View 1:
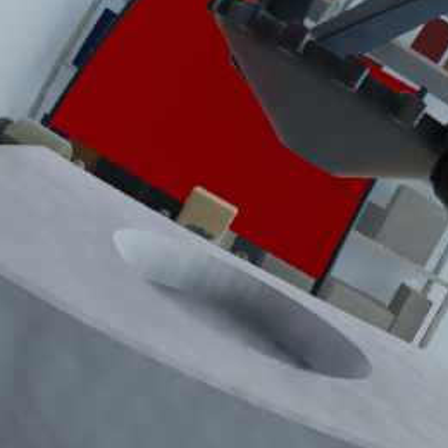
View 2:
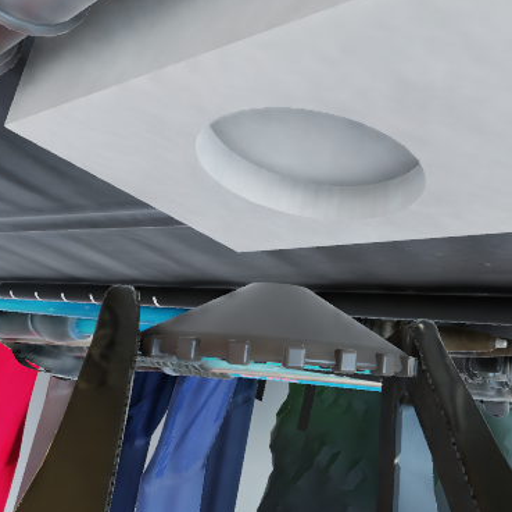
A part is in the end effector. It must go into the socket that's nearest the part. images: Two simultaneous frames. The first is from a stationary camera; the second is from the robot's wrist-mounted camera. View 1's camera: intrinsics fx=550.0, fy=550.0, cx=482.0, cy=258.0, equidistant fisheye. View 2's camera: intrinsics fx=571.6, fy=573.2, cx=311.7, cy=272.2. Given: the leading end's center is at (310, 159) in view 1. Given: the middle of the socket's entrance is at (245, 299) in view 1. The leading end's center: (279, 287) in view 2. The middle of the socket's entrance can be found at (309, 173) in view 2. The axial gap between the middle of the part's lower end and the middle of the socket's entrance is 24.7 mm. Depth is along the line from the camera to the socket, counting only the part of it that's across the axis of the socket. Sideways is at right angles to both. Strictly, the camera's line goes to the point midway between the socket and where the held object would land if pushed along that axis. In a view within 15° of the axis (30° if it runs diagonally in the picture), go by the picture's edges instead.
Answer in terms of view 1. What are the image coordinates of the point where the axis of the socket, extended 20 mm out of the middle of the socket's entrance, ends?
(304, 189)
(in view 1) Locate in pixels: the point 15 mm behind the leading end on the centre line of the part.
(360, 79)
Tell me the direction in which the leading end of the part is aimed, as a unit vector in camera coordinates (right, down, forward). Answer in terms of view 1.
[-0.54, 0.84, 0.08]
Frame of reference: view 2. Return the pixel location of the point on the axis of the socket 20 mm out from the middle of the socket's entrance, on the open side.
(293, 265)
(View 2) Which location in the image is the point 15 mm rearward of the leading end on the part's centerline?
(272, 365)
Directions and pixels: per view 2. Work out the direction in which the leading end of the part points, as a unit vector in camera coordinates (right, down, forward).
[0.08, -0.98, 0.16]
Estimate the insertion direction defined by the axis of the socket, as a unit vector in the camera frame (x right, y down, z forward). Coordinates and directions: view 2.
[0.16, -0.95, 0.28]
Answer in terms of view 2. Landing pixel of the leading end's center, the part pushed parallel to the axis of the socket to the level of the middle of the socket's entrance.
(300, 172)
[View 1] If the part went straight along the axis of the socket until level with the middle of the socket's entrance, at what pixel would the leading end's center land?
(237, 293)
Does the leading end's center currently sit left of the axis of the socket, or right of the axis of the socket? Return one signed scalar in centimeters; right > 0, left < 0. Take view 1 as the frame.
-0.2
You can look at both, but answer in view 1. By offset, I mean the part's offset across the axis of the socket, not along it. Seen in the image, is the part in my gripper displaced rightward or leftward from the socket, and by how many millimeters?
Leftward, 2 mm
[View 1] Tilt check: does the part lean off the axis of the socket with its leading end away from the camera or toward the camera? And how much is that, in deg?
Away, 9 degrees
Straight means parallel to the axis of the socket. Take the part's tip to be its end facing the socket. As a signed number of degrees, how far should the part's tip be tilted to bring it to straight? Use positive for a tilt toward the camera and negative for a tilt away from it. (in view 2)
-7°
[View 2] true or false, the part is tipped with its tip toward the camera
true
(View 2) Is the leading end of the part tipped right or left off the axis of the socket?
Left
